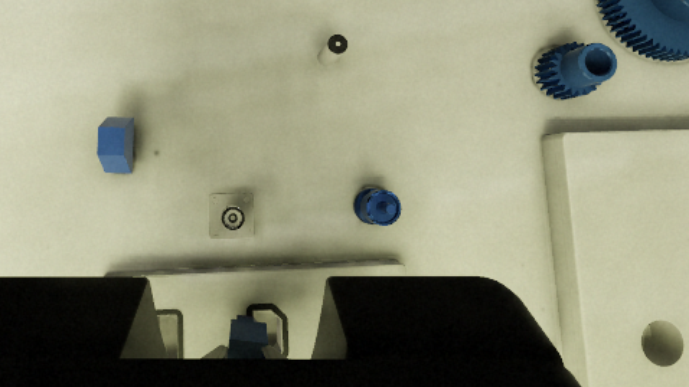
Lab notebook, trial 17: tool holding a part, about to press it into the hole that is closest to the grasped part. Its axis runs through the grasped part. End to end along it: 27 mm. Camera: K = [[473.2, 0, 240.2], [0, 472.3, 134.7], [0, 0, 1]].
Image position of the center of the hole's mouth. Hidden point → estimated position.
(267, 336)

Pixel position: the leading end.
(245, 338)

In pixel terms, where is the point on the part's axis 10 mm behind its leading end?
(245, 350)

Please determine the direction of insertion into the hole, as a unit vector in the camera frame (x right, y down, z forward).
[-0.06, 0.11, 0.99]

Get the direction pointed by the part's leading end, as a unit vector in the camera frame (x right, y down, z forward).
[0.01, 0.01, 1.00]

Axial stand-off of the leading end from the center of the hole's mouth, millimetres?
3.3 mm

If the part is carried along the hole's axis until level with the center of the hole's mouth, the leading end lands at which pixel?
(244, 335)

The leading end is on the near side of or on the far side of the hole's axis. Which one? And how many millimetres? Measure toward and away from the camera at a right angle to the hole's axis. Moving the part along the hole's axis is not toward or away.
3.0 mm to the near side

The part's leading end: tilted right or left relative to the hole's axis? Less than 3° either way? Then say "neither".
right

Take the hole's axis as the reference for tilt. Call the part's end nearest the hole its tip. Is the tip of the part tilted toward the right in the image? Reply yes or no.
yes
